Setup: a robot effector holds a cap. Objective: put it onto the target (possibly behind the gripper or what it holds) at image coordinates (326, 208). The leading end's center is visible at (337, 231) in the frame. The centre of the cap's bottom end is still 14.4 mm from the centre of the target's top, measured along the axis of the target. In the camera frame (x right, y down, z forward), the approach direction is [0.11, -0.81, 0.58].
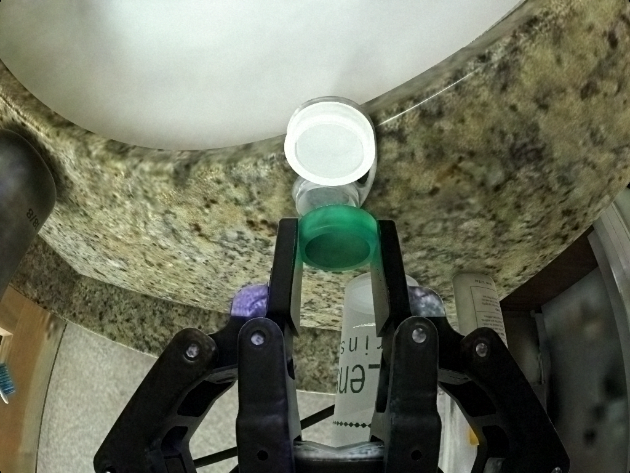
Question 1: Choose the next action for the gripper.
Swing the cap's tail end 5° to the left, pivoting on its leading end. Move the cap 5.1 mm to the left and 3.8 mm further from the camera. Then slide it straight on.
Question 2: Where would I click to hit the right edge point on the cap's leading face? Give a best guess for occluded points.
(377, 233)
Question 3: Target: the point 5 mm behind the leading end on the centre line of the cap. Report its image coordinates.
(337, 242)
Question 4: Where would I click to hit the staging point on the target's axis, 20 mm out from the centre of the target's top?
(322, 248)
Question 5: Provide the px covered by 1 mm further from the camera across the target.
1.6
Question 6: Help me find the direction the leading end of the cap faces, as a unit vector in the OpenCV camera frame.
[0.03, -0.80, 0.59]
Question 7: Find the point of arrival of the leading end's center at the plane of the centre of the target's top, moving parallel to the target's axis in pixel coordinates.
(339, 203)
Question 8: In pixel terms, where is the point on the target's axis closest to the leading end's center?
(323, 236)
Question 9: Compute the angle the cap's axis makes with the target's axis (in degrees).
5°
